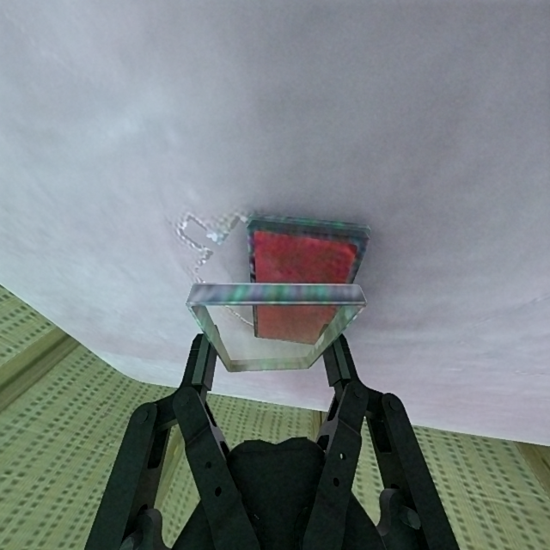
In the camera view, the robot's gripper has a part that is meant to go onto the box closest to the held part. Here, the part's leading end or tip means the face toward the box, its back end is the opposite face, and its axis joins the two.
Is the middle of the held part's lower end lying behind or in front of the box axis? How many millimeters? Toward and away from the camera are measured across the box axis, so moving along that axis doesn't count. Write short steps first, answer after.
Leading end at (272, 335), box at (295, 302)
Gap along the axis ≈ 28.0 mm
Pushed straight on, it lands at (278, 307)
Its miss has a component of 8.7 px away from the viewer
Scale that way ≈ 0.82 px/mm
Offset = 8.7 / 0.82 = 10.6 mm
Answer: 10.6 mm behind

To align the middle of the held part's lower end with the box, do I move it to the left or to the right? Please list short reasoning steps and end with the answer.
Leading end at (272, 335), box at (295, 302)
Gap along the axis ≈ 28.0 mm
Pushed straight on, it lands at (278, 307)
Its miss has a component of 16.0 px to the left
Scale that way ≈ 1.2 px/mm
Offset = 16.0 / 1.2 = 13.3 mm
Answer: Right

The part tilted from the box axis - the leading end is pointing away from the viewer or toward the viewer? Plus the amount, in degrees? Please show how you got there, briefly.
Leading end at (272, 335)
10 mm back along its center line: (272, 349)
If it were straight, that would be at (269, 348)
The difference has a component of 1.5 px away from the viewer
At about 0.75 px/mm, that's 1.5 / 0.75 = 2.0 mm
Its back end leans asin(2.0 / 10) = 12° that way, so its leading end points toward the viewer
Answer: 12 degrees toward

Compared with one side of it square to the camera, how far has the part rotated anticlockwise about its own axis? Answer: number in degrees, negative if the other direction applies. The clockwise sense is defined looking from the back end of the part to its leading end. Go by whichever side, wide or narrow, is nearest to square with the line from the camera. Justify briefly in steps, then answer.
Across its leading end, its midline runs from (216, 336) to (325, 335)
Square to the camera, that would run from (217, 337) to (326, 333)
So it's rolled about 4° clockwise
Answer: -4

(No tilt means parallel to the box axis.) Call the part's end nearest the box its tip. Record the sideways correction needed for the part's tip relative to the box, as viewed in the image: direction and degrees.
Right, 13°

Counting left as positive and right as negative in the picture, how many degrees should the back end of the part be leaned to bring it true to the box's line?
13°

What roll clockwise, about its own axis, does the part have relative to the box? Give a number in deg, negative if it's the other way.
3

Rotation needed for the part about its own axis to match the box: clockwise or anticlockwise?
Anticlockwise

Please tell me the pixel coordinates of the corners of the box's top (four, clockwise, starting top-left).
(245, 224), (372, 237), (327, 350), (253, 337)

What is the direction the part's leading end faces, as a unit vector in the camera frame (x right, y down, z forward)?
[-0.04, -0.77, 0.64]

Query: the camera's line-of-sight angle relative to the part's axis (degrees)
69

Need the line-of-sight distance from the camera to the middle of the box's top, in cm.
14.8 cm
